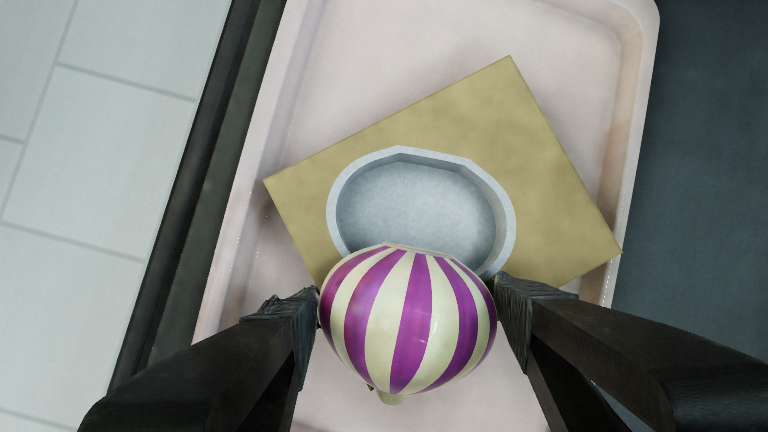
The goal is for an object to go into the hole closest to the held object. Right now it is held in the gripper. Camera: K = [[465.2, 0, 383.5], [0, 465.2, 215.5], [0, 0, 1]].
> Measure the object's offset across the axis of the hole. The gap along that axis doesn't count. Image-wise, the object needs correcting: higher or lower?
Higher
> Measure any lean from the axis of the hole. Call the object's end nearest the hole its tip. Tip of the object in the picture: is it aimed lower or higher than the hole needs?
higher
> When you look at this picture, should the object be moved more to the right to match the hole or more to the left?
right
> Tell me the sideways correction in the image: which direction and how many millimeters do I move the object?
Right, 5.4 mm
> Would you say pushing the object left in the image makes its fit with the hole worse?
Yes
